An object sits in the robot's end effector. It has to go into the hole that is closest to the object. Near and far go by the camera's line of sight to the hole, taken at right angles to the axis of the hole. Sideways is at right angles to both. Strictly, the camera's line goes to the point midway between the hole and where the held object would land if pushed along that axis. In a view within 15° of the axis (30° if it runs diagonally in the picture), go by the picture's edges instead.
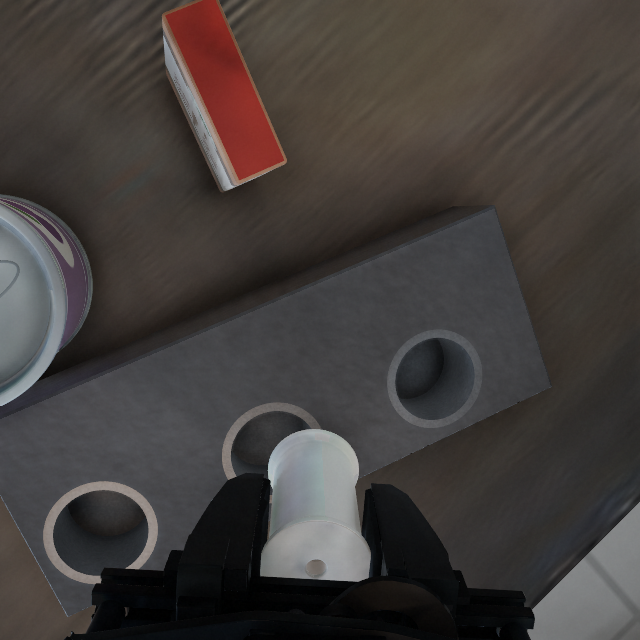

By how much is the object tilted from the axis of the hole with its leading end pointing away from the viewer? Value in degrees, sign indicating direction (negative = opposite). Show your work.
Leading end at (313, 468)
30 mm back along its center line: (315, 525)
If it were straight, that would be at (334, 508)
The difference has a component of 7.5 px away from the viewer
At about 3.21 px/mm, that's 7.5 / 3.21 = 2.3 mm
Its rear end leans asin(2.3 / 30) = 4° that way, so its leading end points toward the viewer
Final answer: -4
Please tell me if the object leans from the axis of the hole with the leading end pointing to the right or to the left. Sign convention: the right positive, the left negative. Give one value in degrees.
14
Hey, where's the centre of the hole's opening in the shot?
(274, 453)
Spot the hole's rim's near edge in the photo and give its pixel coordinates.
(256, 415)
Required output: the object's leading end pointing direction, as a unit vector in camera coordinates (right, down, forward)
[-0.03, -0.32, 0.95]
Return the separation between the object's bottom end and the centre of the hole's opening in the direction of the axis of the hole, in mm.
18.7
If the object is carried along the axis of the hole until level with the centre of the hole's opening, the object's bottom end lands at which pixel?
(302, 449)
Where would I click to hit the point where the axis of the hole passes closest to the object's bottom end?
(283, 473)
